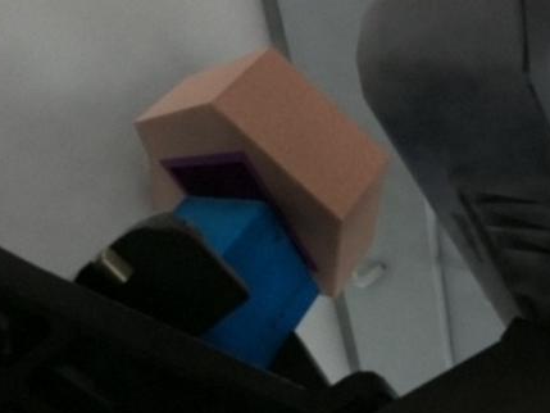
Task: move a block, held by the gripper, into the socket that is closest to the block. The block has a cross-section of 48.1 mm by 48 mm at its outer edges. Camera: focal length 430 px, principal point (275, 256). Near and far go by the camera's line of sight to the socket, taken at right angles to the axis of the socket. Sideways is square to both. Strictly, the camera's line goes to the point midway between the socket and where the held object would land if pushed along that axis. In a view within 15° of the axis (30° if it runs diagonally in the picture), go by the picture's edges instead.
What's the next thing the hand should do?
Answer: Turn the block 3° counterclockwise, as seen from its rear end. Move the block 12.1 mm left and 3.2 mm to the near side. Then slide it straight in.
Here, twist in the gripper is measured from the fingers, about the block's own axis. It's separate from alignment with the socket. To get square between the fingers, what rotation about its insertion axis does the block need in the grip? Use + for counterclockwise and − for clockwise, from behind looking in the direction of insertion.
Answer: 14°
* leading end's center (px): (253, 242)
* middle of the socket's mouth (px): (236, 214)
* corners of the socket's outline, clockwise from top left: (168, 167), (242, 161), (309, 264), (232, 251)
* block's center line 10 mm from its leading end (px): (238, 260)
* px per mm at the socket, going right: 2.5
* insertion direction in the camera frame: [0.56, -0.72, 0.41]
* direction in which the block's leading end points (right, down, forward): [0.55, -0.72, 0.41]
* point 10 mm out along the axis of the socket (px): (221, 232)
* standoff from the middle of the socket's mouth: 3.1 mm
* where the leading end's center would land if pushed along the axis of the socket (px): (257, 237)
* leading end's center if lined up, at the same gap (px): (232, 220)
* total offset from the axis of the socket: 12.5 mm
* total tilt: 1°
